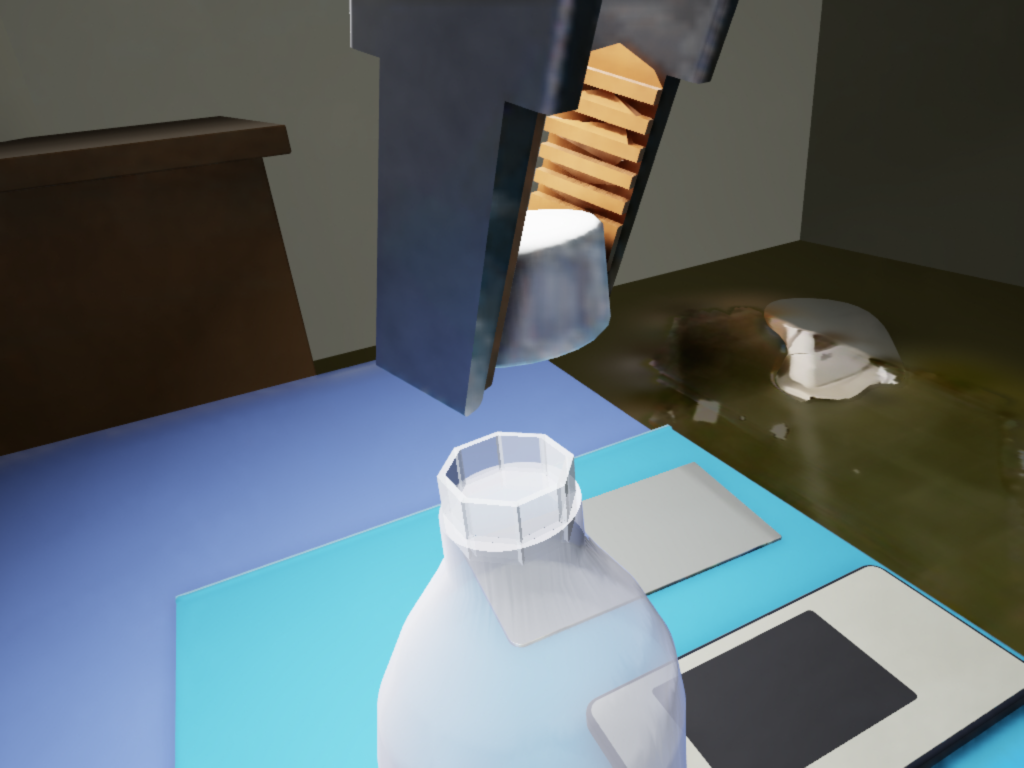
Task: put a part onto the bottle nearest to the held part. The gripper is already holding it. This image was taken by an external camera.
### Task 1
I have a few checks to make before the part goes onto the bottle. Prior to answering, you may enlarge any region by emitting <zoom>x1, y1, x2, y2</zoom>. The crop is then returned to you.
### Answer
<zoom>310, 190, 670, 550</zoom>
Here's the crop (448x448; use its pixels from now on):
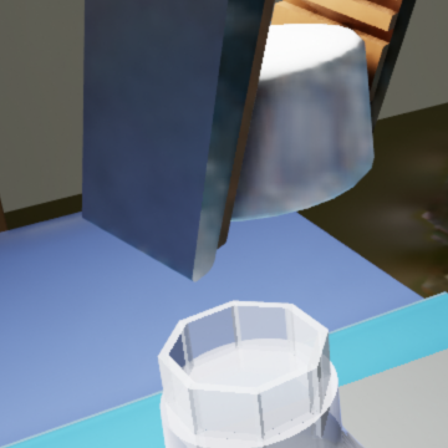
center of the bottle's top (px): (243, 342)
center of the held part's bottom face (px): (254, 177)
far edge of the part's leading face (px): (248, 142)
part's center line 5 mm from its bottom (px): (248, 138)
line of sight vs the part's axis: 71°
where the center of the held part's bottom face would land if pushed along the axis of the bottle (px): (272, 353)

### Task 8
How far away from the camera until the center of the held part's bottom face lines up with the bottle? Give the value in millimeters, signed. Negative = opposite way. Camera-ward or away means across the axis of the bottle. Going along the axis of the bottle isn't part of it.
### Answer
+3.6

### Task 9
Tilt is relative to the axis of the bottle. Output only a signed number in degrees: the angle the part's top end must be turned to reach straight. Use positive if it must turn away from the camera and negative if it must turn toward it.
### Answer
-2

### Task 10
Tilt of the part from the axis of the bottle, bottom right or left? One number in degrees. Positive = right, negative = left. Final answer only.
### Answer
+2

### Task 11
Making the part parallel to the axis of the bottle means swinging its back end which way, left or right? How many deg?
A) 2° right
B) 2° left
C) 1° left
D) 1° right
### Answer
A
